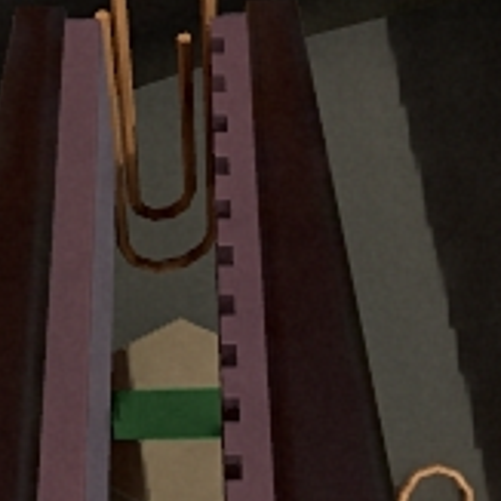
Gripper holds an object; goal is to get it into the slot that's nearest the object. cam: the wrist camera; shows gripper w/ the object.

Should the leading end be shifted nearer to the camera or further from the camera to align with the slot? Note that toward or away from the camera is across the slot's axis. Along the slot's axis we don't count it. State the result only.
nearer
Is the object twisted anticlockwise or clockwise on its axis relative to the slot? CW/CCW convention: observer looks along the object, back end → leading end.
anticlockwise
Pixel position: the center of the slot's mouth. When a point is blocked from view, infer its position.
(180, 413)
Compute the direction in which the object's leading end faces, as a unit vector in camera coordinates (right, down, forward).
[0.05, 0.72, 0.70]
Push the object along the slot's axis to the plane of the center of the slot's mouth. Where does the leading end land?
(181, 389)
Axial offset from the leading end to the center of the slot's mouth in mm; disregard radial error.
22.0 mm
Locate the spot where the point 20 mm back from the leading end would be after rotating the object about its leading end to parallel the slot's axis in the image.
(157, 132)
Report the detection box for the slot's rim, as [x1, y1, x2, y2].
[110, 388, 251, 439]
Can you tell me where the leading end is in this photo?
(170, 268)
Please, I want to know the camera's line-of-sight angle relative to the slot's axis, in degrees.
32.4°
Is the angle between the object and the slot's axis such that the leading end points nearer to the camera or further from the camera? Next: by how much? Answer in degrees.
nearer, 1.1°
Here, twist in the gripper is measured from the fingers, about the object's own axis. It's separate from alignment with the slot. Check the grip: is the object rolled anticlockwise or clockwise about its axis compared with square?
anticlockwise
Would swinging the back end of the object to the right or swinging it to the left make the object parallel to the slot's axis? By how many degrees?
left, 1.3°
